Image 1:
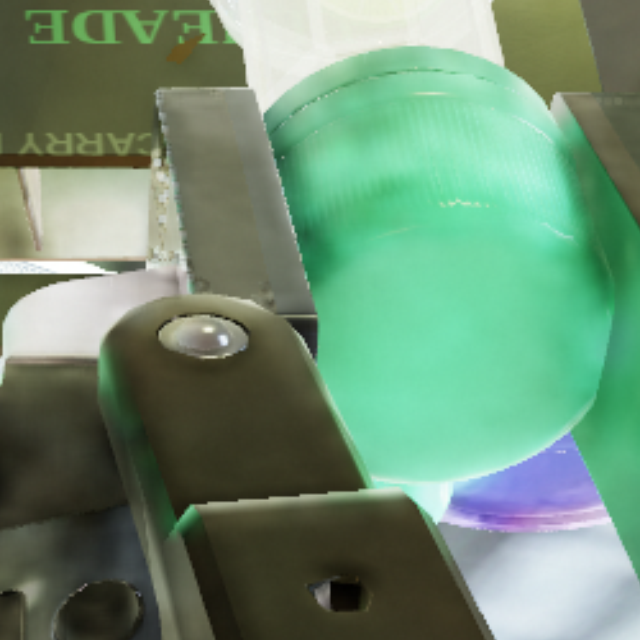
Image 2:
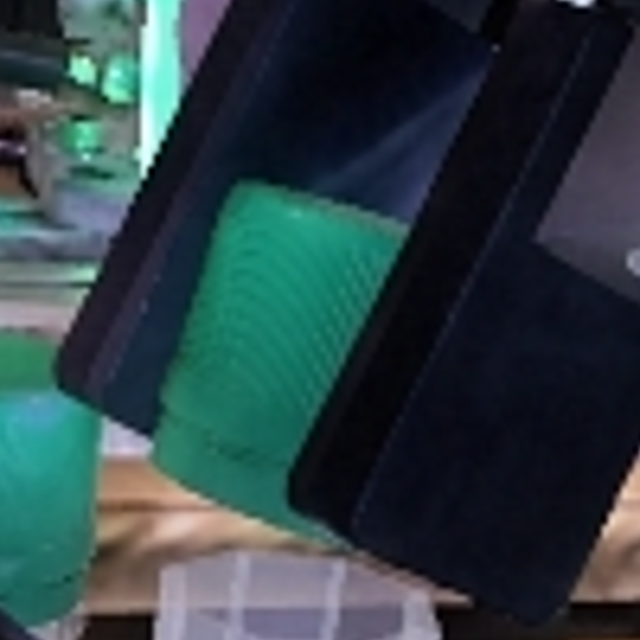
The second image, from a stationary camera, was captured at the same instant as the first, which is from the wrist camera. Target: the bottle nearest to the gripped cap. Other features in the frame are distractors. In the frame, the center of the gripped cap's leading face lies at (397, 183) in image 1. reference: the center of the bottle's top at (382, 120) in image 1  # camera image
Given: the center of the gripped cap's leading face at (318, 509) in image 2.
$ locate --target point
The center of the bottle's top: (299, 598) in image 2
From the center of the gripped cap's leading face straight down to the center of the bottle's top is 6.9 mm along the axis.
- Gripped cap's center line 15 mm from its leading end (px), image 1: (427, 307)
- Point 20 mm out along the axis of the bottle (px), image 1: (417, 322)
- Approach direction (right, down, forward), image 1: [-0.01, -0.76, 0.65]
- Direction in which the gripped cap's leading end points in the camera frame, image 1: [0.01, -0.60, 0.80]
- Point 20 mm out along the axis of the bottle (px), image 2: (336, 331)
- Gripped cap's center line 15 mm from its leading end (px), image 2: (381, 309)
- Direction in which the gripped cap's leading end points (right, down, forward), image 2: [-0.30, 0.94, 0.16]
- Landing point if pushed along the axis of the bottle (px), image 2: (305, 599)
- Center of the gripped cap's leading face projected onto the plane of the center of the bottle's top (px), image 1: (385, 117)
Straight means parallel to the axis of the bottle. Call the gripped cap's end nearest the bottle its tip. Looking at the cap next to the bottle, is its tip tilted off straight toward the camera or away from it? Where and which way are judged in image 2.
Its tip is tilted off toward the camera.
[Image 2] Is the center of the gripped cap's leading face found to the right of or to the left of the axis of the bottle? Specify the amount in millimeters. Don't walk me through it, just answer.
0.4 mm right
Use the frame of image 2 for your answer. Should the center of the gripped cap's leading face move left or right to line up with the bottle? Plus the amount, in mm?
0.4 mm left
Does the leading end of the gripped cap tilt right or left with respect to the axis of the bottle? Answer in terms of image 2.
Left
